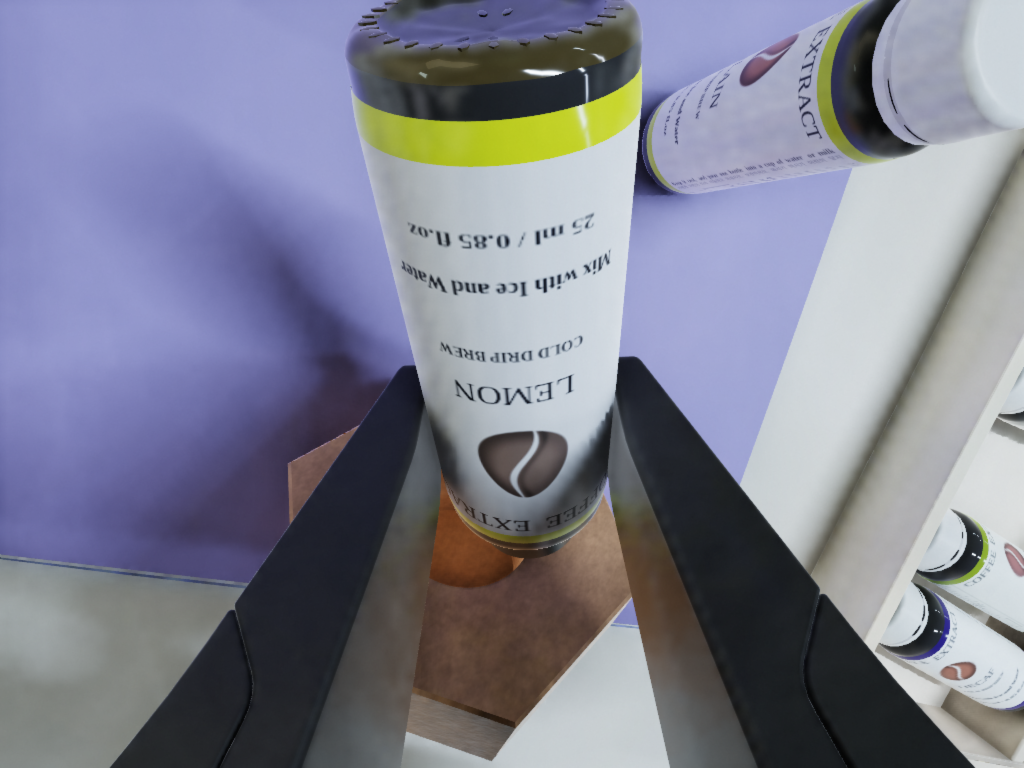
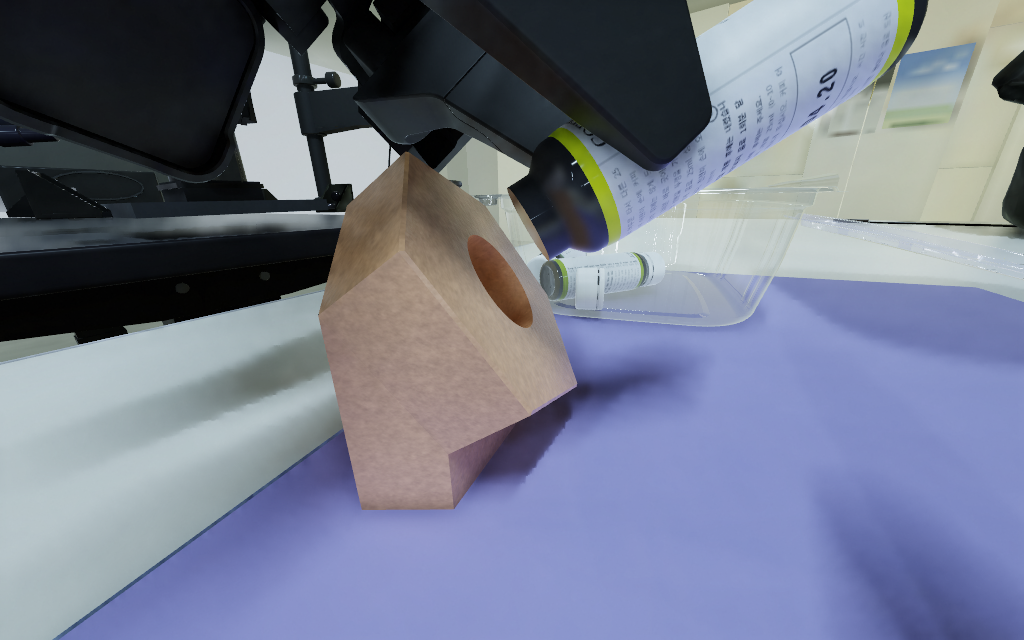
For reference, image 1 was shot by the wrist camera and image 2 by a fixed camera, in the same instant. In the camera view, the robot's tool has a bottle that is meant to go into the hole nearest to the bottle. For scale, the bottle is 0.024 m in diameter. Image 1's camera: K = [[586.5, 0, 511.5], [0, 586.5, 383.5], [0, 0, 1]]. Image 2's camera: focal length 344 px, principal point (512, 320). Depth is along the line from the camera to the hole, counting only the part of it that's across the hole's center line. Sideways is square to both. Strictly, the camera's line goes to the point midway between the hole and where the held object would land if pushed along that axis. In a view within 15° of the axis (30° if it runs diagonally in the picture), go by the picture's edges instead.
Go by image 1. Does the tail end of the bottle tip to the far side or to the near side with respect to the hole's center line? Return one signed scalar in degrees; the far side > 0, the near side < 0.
-5
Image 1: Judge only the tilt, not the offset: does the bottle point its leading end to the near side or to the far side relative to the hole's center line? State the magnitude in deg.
Far side, 5°
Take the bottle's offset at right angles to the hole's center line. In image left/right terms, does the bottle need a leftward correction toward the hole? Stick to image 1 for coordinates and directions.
Yes
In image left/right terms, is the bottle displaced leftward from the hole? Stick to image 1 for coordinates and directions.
No
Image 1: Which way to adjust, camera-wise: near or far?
Far.
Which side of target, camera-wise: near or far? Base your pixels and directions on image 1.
Near.
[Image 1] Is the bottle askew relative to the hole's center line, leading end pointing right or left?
Right
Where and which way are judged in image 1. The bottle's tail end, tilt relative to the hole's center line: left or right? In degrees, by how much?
Left, 15°
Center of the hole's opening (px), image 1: (464, 521)
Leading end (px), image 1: (529, 512)
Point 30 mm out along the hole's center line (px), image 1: (495, 411)
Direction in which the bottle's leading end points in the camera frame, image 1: [0.06, 0.70, 0.71]
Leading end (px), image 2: (528, 225)
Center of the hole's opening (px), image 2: (502, 280)
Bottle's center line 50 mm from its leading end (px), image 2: (757, 80)
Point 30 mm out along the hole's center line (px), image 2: (619, 204)
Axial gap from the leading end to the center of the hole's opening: 13 mm
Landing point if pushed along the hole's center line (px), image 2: (476, 261)
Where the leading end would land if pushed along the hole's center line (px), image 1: (512, 553)
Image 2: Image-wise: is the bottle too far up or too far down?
Too far up
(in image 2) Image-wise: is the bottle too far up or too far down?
Too far up
